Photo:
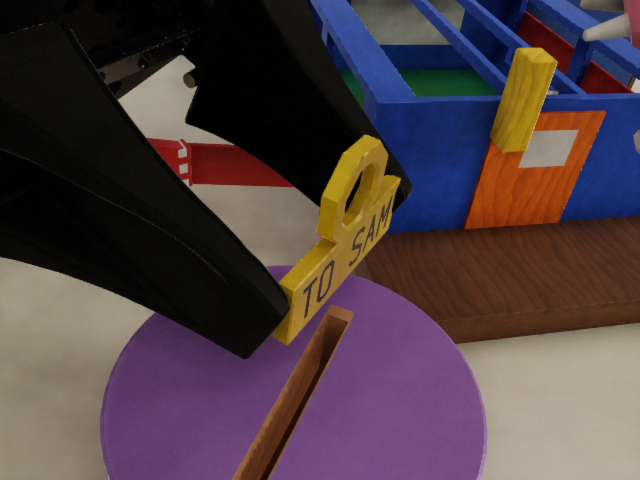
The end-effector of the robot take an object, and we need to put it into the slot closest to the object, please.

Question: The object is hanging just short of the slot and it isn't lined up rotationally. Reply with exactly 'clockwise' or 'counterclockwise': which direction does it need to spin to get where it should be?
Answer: counterclockwise
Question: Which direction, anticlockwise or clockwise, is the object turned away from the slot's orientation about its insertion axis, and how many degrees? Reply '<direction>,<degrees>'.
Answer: clockwise,8
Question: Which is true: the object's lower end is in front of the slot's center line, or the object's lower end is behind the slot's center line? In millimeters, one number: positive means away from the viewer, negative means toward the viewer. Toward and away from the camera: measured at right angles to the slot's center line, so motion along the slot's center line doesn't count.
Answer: 19
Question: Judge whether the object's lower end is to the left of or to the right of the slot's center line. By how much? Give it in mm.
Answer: 6 mm right
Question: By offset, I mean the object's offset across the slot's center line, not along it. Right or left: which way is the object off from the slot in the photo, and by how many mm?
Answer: Right, 6 mm
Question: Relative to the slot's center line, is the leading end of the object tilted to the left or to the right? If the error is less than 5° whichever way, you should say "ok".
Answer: ok
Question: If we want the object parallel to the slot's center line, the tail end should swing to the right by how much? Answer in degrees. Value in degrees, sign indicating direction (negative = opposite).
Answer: -2
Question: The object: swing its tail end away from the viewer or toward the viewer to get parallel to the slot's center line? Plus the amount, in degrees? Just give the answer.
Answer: 1° away
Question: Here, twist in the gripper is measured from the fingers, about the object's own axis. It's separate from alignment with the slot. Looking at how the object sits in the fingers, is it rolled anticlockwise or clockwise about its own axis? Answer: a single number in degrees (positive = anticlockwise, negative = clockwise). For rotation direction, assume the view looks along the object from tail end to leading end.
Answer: 0
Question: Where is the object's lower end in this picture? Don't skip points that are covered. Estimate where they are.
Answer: (337, 277)
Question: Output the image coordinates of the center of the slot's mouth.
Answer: (298, 390)
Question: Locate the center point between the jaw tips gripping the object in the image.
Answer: (340, 271)
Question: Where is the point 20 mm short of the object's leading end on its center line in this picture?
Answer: (349, 212)
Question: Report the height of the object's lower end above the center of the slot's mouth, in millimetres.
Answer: 20
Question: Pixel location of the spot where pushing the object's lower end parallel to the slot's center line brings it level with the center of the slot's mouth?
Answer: (329, 332)
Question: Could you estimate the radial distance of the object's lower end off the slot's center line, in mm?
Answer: 20
